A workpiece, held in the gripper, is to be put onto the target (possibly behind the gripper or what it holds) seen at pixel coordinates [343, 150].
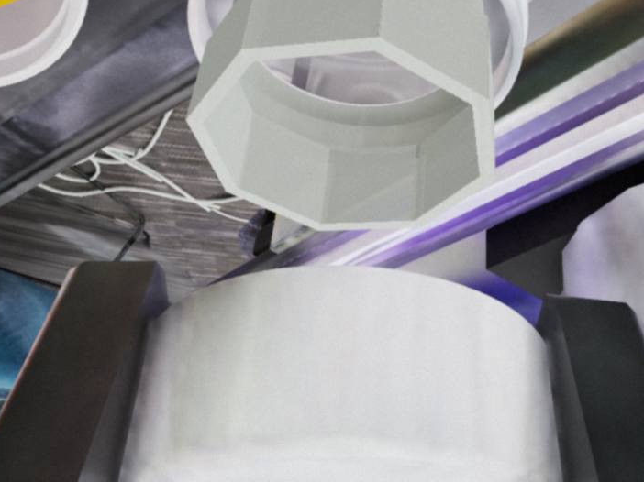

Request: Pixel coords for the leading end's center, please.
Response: (345, 374)
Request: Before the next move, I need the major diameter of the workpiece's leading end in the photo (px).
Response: 406
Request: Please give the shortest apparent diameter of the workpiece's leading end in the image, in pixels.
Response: 184
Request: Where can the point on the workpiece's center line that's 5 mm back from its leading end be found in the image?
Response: (344, 429)
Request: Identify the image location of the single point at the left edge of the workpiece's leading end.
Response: (144, 362)
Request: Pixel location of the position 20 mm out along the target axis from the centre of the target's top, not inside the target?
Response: (318, 350)
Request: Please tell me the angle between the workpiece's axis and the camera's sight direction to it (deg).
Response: 64.4
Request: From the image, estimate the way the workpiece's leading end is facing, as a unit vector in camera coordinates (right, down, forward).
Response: [0.03, -0.80, 0.60]
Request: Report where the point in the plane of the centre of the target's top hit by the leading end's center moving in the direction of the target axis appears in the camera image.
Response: (364, 195)
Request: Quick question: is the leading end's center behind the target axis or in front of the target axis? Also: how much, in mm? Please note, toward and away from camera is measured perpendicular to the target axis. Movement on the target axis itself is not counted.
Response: 6.8 mm behind
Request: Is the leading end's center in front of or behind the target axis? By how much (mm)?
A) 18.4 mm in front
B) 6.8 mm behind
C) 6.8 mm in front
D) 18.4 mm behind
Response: B
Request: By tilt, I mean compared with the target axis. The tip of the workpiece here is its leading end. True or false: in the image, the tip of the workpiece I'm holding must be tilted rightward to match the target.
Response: True
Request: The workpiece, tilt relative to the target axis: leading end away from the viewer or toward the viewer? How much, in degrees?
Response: 4.0° away
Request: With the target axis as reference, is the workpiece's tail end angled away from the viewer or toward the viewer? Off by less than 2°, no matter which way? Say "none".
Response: toward
